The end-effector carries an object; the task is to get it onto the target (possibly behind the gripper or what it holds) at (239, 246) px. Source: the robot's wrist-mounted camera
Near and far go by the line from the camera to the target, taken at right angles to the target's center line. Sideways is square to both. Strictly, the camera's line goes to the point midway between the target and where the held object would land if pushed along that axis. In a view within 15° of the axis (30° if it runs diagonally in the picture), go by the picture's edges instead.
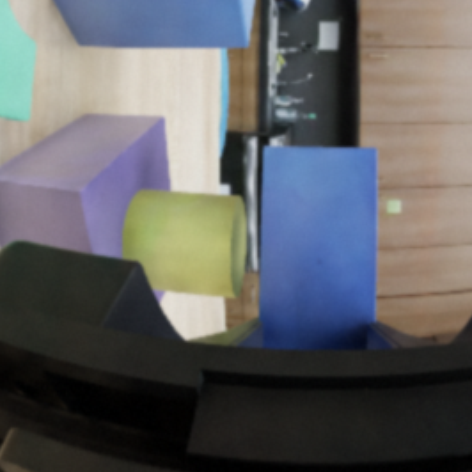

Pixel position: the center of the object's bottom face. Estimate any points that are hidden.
x=270, y=249
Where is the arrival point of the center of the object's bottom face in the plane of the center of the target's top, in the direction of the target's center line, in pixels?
x=244, y=248
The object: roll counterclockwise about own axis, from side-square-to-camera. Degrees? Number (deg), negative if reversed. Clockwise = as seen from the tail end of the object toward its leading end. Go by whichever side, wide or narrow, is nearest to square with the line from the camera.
7
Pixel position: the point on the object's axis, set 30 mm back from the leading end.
x=347, y=251
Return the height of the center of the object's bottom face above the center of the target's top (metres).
0.0101 m
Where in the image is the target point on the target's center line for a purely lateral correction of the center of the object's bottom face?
x=267, y=247
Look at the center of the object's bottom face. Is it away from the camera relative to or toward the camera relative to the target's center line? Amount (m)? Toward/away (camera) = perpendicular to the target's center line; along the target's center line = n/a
Unclear from this view: probably between 0.0050 m away and 0.0220 m away. I'd look again from closer, or from another side.
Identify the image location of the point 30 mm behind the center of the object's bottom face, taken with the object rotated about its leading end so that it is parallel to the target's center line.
x=347, y=250
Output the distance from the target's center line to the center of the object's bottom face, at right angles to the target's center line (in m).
0.0137 m
